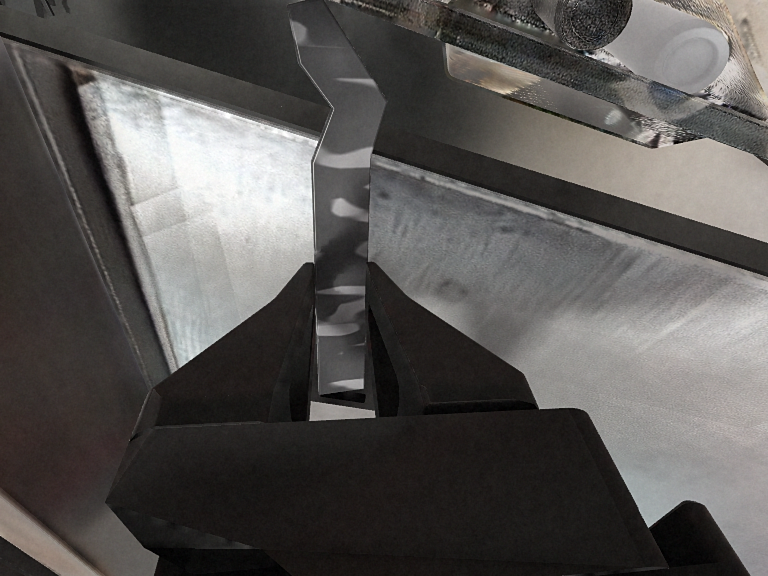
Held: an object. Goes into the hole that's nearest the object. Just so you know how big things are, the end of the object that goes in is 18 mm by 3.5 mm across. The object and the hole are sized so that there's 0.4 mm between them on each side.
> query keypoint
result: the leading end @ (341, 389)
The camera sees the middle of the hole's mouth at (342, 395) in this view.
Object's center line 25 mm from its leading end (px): (341, 340)
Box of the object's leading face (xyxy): [318, 383, 364, 395]
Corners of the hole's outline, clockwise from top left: (320, 387), (366, 394), (364, 403), (317, 396)
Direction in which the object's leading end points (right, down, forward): [-0.05, 0.85, 0.53]
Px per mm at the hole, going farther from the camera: 2.2
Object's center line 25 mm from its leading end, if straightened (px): (342, 349)
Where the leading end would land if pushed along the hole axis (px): (341, 391)
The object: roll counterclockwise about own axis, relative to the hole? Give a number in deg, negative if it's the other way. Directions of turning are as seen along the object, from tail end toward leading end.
19
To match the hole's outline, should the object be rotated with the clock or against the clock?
with
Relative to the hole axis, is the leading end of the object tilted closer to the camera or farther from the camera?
Closer
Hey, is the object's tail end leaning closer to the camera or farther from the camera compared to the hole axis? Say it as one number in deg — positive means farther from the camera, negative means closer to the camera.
10
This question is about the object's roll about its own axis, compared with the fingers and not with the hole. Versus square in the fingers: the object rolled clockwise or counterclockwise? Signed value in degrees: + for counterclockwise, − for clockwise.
7
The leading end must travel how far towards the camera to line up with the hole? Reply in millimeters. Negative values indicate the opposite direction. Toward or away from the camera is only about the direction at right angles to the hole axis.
1.7
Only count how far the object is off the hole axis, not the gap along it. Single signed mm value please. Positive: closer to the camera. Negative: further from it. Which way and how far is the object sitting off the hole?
-1.7
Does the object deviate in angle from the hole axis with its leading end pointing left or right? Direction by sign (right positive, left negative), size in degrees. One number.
1
